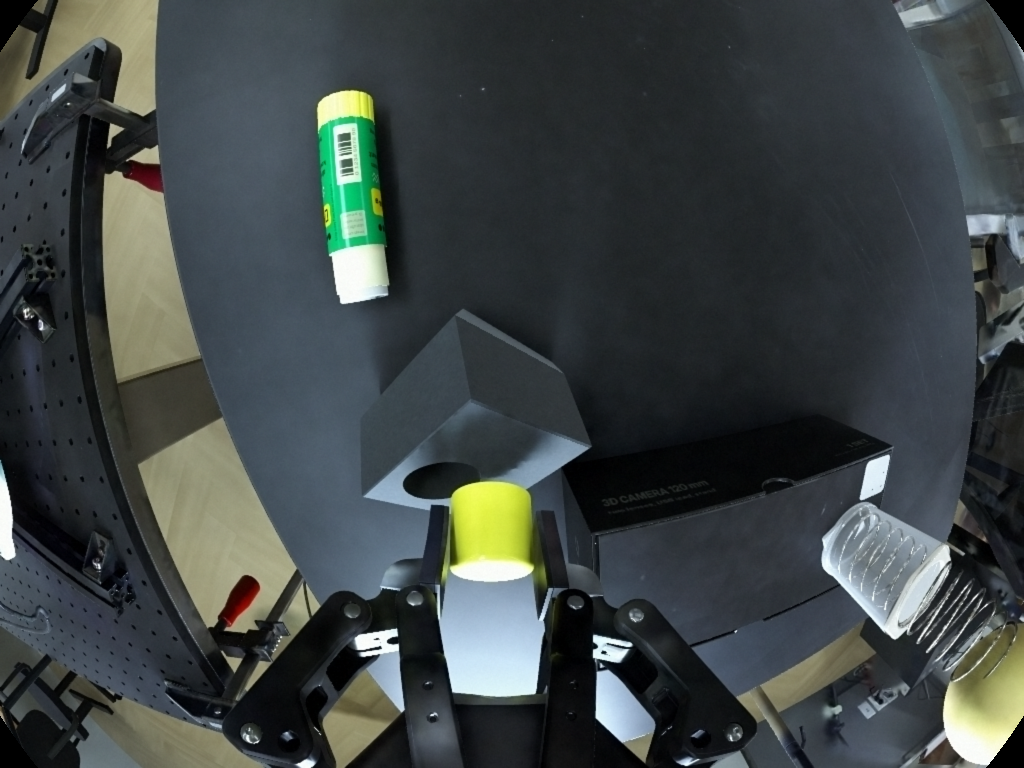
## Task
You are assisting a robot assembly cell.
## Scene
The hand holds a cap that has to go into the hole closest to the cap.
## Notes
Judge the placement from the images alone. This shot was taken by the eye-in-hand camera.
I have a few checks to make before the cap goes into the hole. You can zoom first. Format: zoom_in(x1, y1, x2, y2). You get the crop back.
zoom_in(320, 360, 600, 640)
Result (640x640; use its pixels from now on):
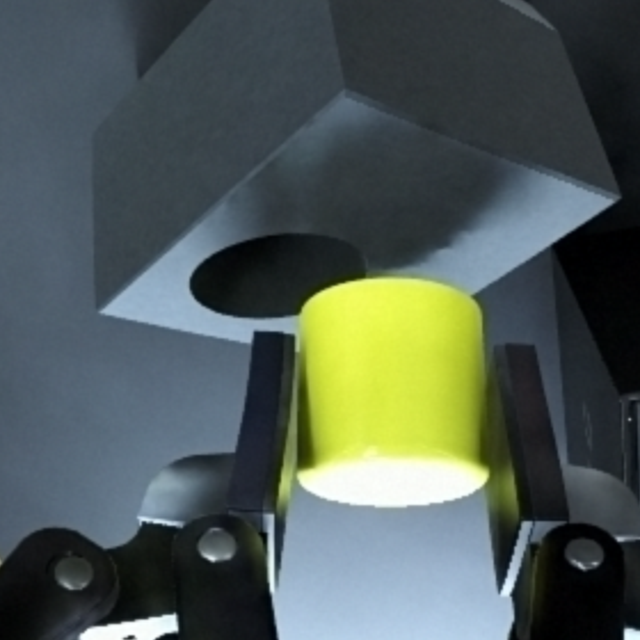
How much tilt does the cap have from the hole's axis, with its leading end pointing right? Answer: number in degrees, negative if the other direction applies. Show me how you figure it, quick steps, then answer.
Leading end at (390, 318)
20 mm back along its center line: (392, 429)
If it were straight, that would be at (414, 427)
The difference has a component of 22.6 px left
At about 6.24 px/mm, that's 22.6 / 6.24 = 3.6 mm
Its rear end leans asin(3.6 / 20) = 10° that way, so its leading end points right
So: +10
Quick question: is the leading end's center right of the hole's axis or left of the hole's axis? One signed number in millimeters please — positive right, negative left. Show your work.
Leading end at (390, 318), hole at (279, 279)
Gap along the axis ≈ 12.1 mm
Pushed straight in, it lands at (377, 257)
Its miss has a component of 101.3 px right
Scale that way ≈ 5.66 px/mm
Offset = 101.3 / 5.66 = 17.9 mm
So: +17.9
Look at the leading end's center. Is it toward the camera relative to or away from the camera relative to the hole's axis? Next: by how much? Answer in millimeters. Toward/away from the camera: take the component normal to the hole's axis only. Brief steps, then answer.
Leading end at (390, 318), hole at (279, 279)
Gap along the axis ≈ 12.1 mm
Pushed straight in, it lands at (377, 257)
Its miss has a component of 5.8 px toward the camera
Scale that way ≈ 2.61 px/mm
Offset = 5.8 / 2.61 = 2.2 mm
So: 2.2 mm toward
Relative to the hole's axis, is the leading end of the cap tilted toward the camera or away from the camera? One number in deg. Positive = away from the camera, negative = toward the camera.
+1
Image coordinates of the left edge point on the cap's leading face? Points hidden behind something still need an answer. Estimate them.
(300, 319)
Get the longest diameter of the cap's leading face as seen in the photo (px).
181
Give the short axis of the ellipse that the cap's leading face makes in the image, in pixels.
76
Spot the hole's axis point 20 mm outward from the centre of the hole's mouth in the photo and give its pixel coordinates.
(295, 383)
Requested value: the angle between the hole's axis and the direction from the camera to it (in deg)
63
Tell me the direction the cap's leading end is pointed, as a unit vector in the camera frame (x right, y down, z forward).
[-0.03, -0.76, 0.65]
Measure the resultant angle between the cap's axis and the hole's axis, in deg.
10
